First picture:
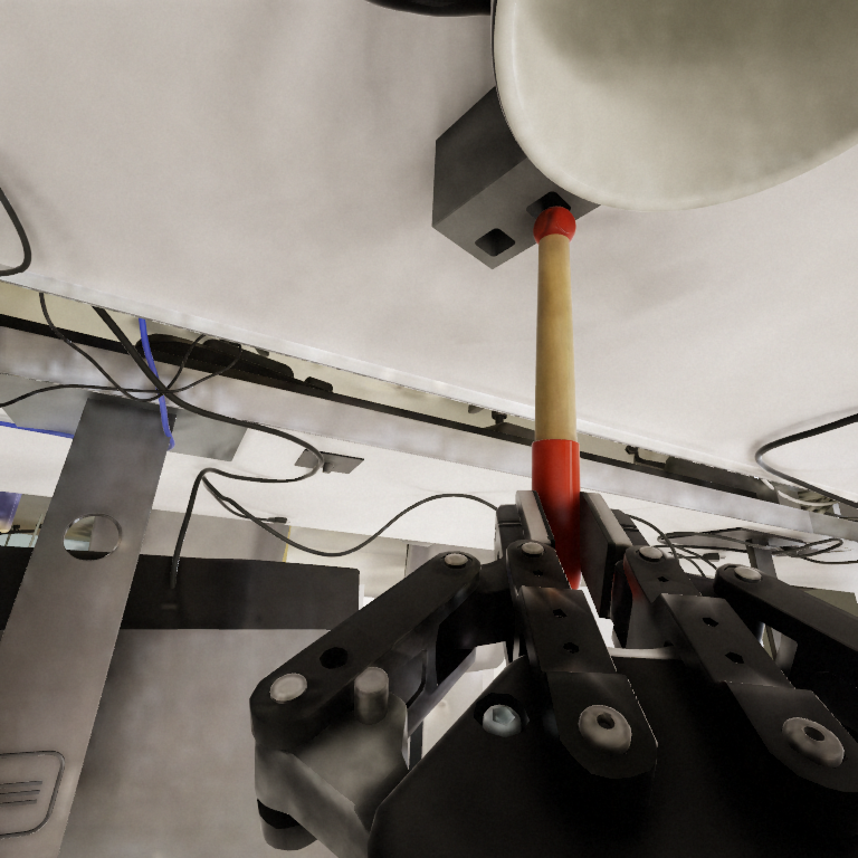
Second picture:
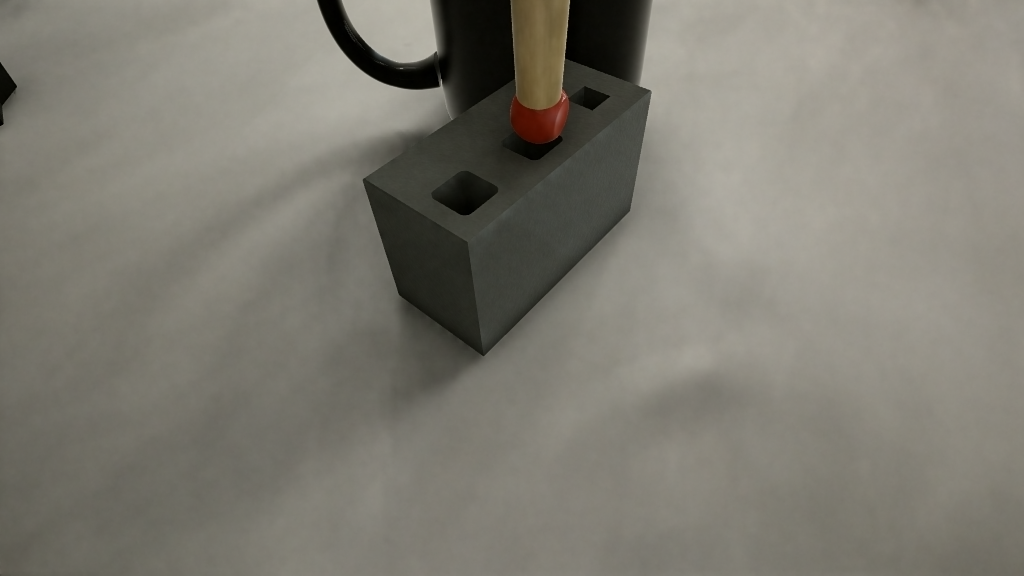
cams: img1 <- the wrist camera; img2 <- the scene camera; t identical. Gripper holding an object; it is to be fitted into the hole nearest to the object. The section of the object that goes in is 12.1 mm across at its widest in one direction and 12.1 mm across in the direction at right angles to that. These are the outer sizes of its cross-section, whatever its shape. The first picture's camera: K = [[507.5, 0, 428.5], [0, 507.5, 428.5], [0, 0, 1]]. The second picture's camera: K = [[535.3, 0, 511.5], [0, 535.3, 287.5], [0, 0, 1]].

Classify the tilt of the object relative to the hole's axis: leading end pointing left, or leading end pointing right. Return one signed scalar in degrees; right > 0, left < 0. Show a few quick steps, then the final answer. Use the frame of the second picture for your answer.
Leading end at (539, 131)
30 mm back along its center line: (540, 24)
If it were straight, that would be at (539, 13)
The difference has a component of 0.5 px right
At about 4.65 px/mm, that's 0.5 / 4.65 = 0.1 mm
Its rear end leans asin(0.1 / 30) = 0° that way
Answer: 0

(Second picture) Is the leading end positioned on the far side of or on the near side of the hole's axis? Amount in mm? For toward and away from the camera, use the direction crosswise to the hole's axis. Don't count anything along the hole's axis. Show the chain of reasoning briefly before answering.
The second picture: leading end at (539, 131), hole at (531, 141)
The first picture: leading end at (554, 213), hole at (548, 208)
Let g be the gap along the axis, d the offset away from the second picture's camera, and s the offset to the right in the second picture
s ≈ 1.9 mm
In the second picture it looks 2.3 mm out along the axis: 0.81 g + 0.58 d = 2.3
In the first picture it looks 1.8 mm out along the axis: 0.72 g - 0.65 d + 0.22 s = 1.8
Solving: g = 2.4 mm, d = 0.6 mm
Answer: Far side, 0.6 mm

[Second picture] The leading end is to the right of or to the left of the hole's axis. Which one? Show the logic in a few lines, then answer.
Leading end at (539, 131), hole at (531, 141)
Gap along the axis ≈ 2.4 mm
Pushed straight in, it lands at (539, 139)
Its miss has a component of 7.4 px right
Scale that way ≈ 3.78 px/mm
Offset = 7.4 / 3.78 = 2.0 mm
Answer: Right

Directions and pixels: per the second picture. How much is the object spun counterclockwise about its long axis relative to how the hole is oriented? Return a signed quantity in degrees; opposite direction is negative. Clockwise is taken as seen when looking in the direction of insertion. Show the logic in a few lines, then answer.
Across its leading end, its midline runs from (519, 125) to (559, 138)
Matched to the hole, that would run from (522, 122) to (556, 141)
So it's rolled about 14° counterclockwise
Answer: 14

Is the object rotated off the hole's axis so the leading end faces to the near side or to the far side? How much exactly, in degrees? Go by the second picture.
Far side, 9 degrees

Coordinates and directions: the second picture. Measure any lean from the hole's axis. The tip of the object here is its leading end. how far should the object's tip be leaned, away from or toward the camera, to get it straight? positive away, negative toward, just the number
-9°

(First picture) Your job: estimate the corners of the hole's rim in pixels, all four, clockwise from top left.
(523, 208), (553, 189), (573, 208), (544, 226)

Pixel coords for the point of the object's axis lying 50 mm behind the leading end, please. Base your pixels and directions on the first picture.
(554, 340)

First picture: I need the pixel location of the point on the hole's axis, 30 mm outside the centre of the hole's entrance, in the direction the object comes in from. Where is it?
(552, 275)

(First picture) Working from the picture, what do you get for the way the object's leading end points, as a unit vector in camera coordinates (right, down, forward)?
[0.05, -0.98, 0.21]

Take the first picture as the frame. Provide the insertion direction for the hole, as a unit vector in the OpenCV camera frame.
[0.04, -0.93, 0.35]

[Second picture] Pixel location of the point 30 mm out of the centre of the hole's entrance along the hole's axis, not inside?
(531, 26)

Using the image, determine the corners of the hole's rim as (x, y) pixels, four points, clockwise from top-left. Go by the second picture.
(497, 143), (528, 121), (566, 138), (535, 162)

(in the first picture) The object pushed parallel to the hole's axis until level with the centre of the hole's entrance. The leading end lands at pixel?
(554, 208)
